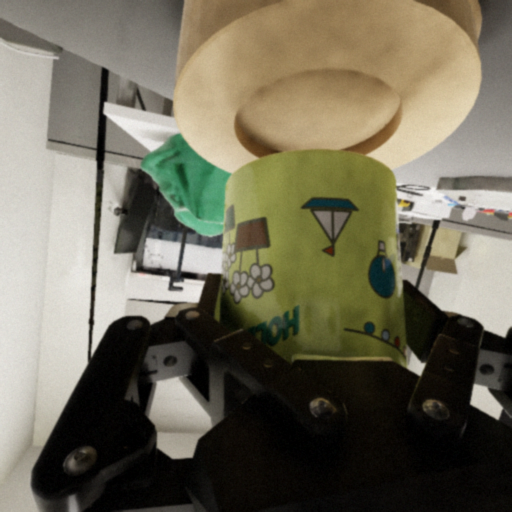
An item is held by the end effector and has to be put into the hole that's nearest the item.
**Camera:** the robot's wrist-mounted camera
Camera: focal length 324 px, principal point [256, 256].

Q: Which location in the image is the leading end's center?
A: [307, 188]
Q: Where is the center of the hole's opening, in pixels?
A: [314, 130]
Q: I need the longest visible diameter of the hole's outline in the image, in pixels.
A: 169 px
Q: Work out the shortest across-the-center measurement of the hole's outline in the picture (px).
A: 97 px
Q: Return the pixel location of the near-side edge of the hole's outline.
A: [315, 69]
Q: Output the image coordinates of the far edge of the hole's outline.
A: [314, 167]
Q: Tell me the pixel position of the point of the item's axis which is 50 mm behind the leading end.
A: [307, 285]
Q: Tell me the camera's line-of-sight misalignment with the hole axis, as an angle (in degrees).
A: 57°
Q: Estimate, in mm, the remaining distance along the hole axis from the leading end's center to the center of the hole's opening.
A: 33 mm
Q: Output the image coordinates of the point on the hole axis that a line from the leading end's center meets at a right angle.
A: [315, 187]
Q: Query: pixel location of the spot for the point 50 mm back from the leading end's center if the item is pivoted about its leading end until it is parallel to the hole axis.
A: [307, 284]
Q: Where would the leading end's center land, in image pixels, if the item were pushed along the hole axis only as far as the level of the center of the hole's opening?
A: [306, 131]
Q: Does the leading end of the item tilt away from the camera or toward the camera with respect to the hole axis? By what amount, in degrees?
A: Toward, 1°
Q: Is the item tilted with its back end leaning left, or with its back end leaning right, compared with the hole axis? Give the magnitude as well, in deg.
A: 0°
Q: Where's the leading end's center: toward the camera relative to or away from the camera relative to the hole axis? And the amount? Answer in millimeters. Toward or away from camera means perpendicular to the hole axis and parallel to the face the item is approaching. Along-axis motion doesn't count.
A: 0 mm
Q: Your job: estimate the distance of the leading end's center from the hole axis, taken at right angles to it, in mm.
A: 4 mm
